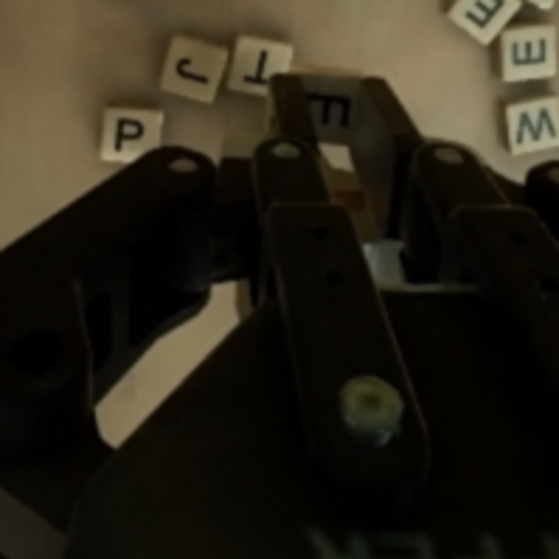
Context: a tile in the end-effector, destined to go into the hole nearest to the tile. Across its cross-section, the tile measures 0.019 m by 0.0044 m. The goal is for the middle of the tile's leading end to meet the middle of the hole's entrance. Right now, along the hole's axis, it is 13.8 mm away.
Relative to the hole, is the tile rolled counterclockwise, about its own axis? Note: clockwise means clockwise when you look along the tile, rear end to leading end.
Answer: No

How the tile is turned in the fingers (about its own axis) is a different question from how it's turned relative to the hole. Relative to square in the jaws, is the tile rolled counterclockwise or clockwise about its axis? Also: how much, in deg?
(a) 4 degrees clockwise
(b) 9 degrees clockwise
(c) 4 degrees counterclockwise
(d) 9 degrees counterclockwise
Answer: b

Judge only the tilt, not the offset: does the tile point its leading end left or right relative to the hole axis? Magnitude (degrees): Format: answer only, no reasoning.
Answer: 1 degree left

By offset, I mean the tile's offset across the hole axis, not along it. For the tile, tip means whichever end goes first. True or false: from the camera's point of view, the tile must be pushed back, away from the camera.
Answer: False

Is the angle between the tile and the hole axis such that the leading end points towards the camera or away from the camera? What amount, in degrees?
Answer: 4 degrees away
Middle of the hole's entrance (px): [322, 200]
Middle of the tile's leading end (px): [320, 141]
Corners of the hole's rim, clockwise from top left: [271, 190], [366, 191], [377, 210], [276, 209]
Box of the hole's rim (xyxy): [271, 190, 377, 210]
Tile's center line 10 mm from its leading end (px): [324, 104]
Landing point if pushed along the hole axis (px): [317, 192]
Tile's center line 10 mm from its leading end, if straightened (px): [323, 103]
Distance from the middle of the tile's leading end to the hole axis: 3.9 mm
